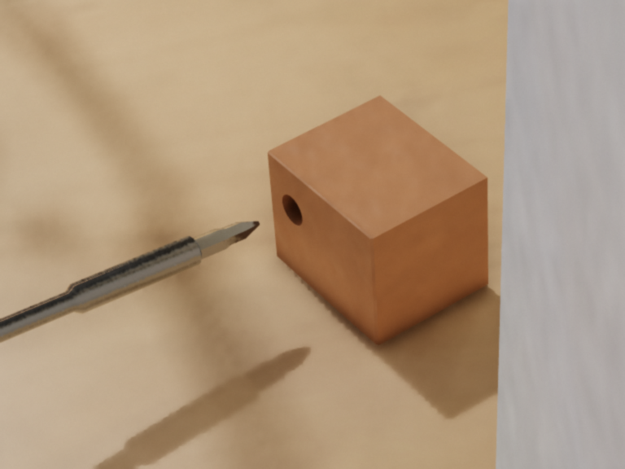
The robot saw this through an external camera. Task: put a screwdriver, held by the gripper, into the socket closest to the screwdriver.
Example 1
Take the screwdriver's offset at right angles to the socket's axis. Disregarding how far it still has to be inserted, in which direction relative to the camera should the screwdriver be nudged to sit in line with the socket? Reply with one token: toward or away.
away
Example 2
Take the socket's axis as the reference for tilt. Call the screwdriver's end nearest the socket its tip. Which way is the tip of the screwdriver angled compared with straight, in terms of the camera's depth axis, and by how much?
Away from the camera, 4°
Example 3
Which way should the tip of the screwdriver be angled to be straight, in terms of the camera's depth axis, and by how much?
Toward the camera, 4°
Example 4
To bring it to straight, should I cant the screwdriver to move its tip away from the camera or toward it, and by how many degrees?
Tip toward the camera, 4°
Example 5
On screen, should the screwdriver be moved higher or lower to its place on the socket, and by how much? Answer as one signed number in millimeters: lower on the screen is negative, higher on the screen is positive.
-1.2 mm
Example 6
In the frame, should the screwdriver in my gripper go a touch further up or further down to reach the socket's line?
down
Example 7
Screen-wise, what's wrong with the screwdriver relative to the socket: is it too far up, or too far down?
It's too far up on the screen.
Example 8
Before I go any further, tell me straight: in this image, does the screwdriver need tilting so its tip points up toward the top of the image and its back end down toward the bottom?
Yes
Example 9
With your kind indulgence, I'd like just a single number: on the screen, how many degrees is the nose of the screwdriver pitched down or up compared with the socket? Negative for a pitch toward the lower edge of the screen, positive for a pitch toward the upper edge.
-4°
